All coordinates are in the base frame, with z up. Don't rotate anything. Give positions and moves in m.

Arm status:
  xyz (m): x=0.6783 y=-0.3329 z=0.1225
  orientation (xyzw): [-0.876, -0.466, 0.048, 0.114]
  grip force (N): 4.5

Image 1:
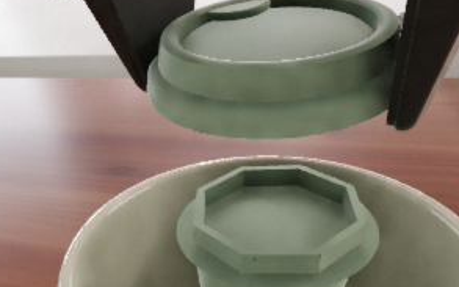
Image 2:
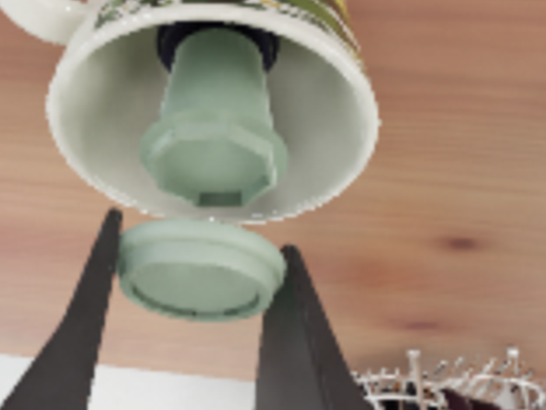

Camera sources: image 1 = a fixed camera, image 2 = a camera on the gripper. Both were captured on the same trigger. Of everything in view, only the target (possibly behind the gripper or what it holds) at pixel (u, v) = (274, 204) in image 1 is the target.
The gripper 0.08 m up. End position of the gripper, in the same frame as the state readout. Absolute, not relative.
x=0.6783 y=-0.3329 z=0.2025
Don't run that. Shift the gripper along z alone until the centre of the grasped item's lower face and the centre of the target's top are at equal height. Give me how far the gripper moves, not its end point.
x=0.0000 y=0.0000 z=-0.0215
